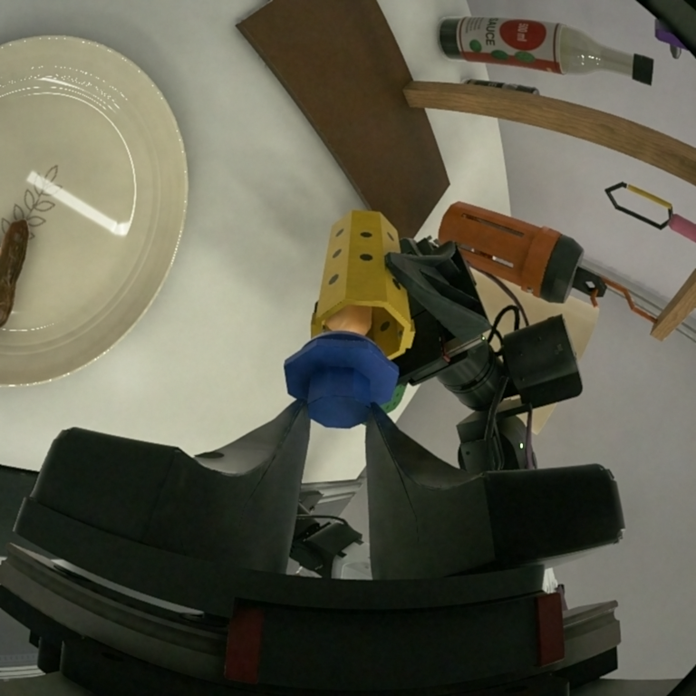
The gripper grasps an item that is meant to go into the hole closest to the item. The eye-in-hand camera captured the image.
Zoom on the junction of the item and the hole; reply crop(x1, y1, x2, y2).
crop(250, 250, 440, 440)
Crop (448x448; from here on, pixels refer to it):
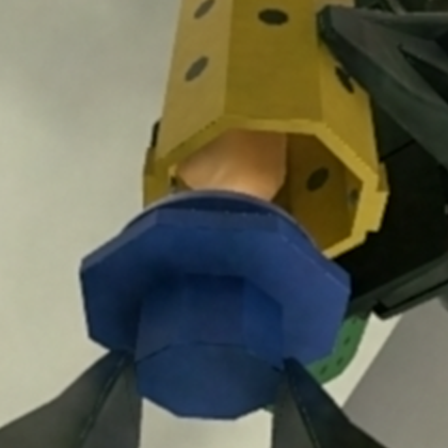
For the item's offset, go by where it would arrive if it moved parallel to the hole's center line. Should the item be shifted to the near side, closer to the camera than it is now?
No
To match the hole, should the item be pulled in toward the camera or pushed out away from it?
Pushed out
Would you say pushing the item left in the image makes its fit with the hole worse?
Yes
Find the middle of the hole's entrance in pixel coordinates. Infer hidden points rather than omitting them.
(263, 203)
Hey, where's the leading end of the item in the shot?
(216, 254)
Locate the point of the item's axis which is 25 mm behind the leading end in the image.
(208, 365)
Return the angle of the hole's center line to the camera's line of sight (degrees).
44.9°
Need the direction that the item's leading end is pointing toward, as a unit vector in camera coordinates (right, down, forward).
[0.04, -0.73, 0.68]
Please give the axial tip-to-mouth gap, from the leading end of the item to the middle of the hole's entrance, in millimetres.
19.6 mm
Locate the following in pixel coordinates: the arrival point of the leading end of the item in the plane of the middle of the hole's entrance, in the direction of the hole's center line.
(221, 182)
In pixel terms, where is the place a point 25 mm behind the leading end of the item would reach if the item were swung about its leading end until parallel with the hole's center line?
(208, 364)
